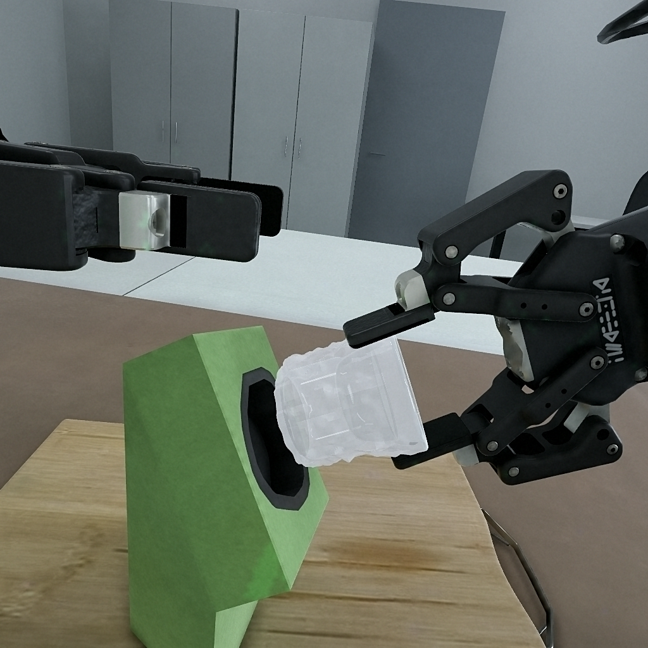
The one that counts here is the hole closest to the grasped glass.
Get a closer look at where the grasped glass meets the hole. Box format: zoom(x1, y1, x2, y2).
zoom(190, 240, 450, 500)
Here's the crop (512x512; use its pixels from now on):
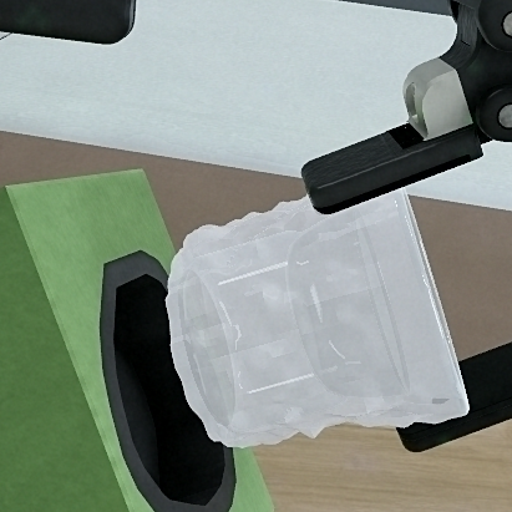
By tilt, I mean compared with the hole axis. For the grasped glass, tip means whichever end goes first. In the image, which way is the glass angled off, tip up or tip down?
Tip up
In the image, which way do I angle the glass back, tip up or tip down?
Tip down
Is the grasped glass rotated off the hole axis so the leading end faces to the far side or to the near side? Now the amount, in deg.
2° to the near side
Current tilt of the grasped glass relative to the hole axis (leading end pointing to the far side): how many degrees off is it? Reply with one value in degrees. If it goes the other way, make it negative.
-2
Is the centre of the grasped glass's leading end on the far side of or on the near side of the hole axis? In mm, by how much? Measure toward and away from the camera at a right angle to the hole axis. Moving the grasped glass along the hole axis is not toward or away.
4.5 mm to the far side
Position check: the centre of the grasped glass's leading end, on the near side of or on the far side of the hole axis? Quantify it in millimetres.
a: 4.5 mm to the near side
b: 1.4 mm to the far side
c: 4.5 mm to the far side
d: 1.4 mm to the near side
c
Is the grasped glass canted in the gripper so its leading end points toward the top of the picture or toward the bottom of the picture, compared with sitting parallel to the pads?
Up
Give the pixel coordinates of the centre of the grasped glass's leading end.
(201, 341)
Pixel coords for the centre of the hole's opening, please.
(170, 388)
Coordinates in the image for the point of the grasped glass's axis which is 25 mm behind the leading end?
(301, 313)
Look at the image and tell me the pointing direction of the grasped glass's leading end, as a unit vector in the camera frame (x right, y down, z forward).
[-0.95, 0.29, 0.16]
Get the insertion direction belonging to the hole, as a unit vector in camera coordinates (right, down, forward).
[-0.91, 0.36, 0.18]
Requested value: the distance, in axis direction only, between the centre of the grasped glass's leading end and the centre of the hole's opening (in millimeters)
9.6
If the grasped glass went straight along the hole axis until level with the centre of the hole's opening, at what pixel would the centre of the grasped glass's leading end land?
(165, 354)
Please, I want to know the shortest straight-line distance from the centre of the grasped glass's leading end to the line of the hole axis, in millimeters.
9.0
